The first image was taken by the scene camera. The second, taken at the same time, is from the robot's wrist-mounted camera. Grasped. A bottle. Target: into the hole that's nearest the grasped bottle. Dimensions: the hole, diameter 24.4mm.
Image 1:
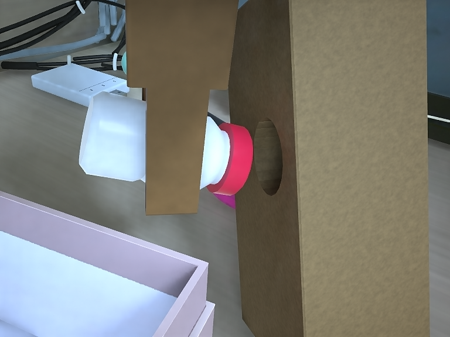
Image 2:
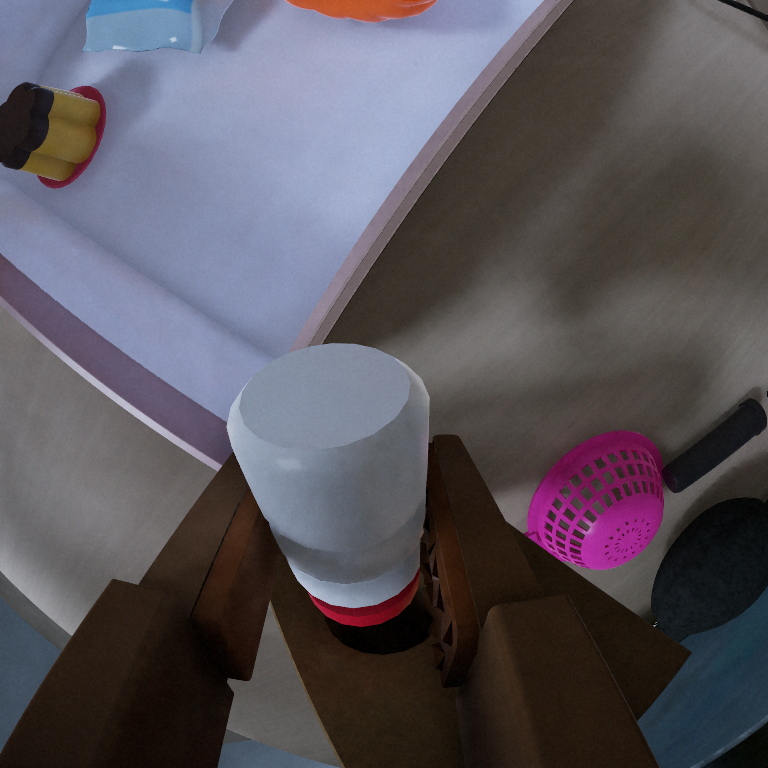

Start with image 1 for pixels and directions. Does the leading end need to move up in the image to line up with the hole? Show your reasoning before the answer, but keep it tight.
Leading end at (237, 161), hole at (267, 156)
Gap along the axis ≈ 10.6 mm
Pushed straight in, it lands at (270, 158)
Its miss has a component of 2.2 px down in the image
Scale that way ≈ 3.23 px/mm
Offset = 2.2 / 3.23 = 0.7 mm
Answer: Yes
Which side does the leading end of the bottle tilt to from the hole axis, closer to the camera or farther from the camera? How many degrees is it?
Farther, 9 degrees
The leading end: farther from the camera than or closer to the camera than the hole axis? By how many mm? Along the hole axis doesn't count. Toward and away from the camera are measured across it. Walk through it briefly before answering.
Image 1: leading end at (237, 161), hole at (267, 156)
Image 2: leading end at (363, 576), hole at (383, 605)
Let g be the gap along the axis, d the offset away from image 1's camera, and s the offset downward in image 1
s ≈ 0.7 mm
In image 1 it looks 8.8 mm out along the axis: 0.93 g + 0.36 d = 8.8
In image 2 it looks -3.2 mm across the axis (right is positive): 0.89 d - 0.46 s = -3.2
Solving: g = 10.7 mm, d = -3.2 mm
Answer: Closer, 3.2 mm
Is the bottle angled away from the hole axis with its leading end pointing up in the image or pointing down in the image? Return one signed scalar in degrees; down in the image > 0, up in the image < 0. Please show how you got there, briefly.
Leading end at (237, 161)
30 mm back along its center line: (139, 141)
If it were straight, that would be at (135, 170)
The difference has a component of 28.1 px up in the image
At about 3.62 px/mm, that's 28.1 / 3.62 = 7.8 mm
Its tail end leans asin(7.8 / 30) = 15° that way, so its leading end points down in the image
Answer: 15
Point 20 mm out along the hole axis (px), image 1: (204, 162)
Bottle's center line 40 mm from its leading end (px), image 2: (328, 416)
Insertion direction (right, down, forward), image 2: [0.07, 0.94, 0.32]
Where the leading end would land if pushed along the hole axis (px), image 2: (368, 610)
